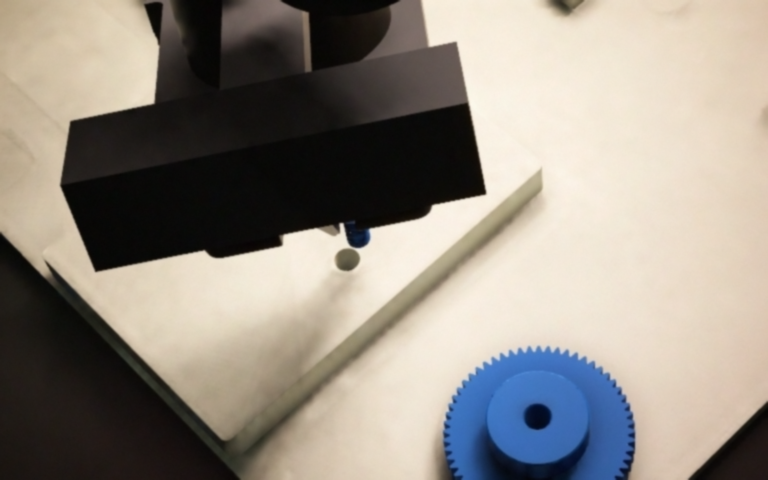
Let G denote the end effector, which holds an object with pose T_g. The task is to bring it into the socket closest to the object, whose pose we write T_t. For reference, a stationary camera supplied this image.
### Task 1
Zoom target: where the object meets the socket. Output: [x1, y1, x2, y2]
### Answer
[320, 220, 430, 330]
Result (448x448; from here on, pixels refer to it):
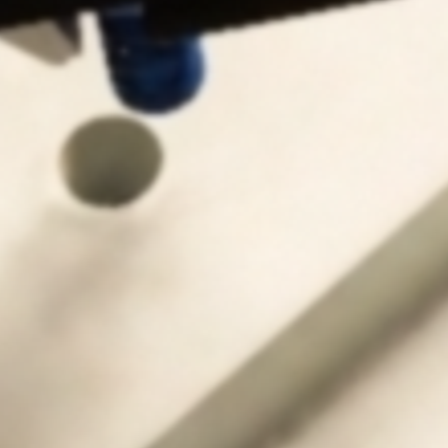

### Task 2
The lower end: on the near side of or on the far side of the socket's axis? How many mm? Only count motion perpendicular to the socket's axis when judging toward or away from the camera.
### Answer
far side, 0.3 mm

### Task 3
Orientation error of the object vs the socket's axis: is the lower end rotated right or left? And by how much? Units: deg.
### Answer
left, 1 degree

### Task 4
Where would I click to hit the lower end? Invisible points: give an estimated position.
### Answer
(158, 75)

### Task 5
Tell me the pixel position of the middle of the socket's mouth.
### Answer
(109, 160)

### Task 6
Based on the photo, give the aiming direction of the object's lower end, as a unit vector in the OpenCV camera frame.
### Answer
[0.10, 0.49, 0.86]

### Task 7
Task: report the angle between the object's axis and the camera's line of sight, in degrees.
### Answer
30 degrees

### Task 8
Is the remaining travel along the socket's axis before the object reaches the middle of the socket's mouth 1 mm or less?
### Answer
no

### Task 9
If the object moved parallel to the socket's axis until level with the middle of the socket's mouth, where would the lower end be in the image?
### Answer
(175, 140)

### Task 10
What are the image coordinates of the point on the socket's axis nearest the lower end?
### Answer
(92, 96)

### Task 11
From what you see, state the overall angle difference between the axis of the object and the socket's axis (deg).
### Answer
2 degrees
